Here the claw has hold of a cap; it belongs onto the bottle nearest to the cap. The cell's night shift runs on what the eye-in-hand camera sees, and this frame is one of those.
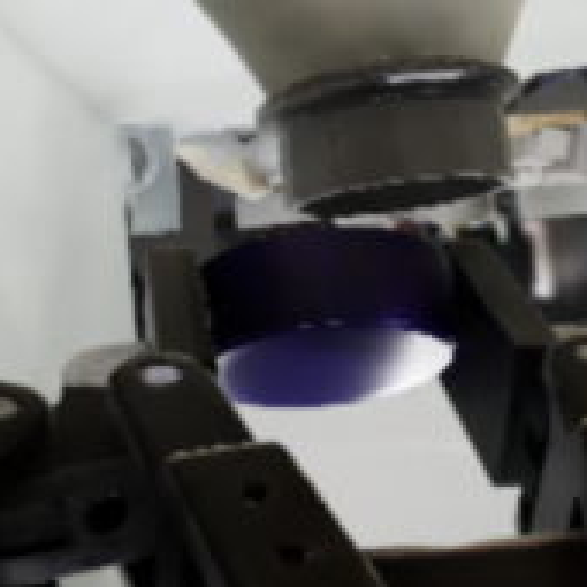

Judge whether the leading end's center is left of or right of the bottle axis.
left

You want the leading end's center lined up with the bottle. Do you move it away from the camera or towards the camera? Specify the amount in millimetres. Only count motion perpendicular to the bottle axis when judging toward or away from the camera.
Hard to tell from this view: somewhere between 11.0 mm towards and 5.0 mm away. A closer look or another angle would help.

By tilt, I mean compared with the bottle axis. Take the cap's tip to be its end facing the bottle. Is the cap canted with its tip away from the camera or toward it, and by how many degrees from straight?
Tip away from the camera, 19°

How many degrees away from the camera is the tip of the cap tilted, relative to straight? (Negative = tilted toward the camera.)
19°
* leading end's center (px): [317, 282]
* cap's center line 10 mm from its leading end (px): [323, 344]
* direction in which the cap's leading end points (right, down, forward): [-0.03, -0.87, 0.48]
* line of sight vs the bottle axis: 83°
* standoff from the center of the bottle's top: 10.5 mm
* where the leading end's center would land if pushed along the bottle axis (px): [310, 214]
